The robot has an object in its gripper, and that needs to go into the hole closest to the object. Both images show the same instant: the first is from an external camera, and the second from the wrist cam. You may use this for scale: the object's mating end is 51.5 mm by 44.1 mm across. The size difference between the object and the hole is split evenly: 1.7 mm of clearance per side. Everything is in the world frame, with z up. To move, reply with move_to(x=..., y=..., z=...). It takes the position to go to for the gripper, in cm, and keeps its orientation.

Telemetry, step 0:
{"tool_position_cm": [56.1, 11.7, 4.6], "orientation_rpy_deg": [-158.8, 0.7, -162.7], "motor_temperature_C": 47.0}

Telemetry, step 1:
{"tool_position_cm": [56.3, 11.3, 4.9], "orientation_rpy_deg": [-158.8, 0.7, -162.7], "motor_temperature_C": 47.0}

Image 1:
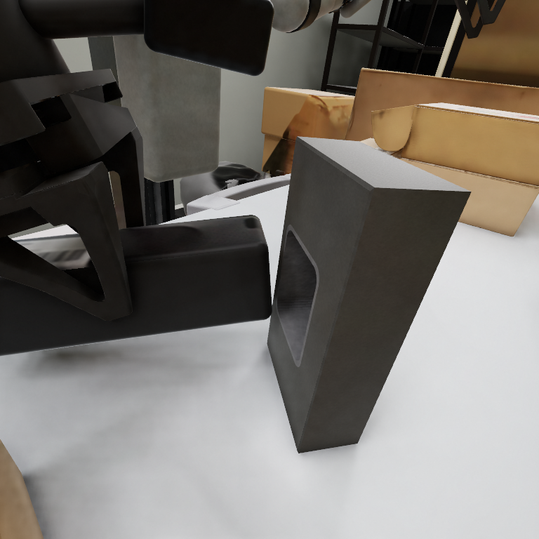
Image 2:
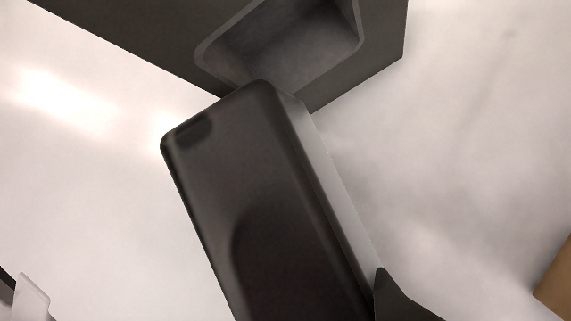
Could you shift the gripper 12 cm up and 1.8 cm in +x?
move_to(x=58.1, y=11.3, z=16.9)
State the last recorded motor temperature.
47.0 C
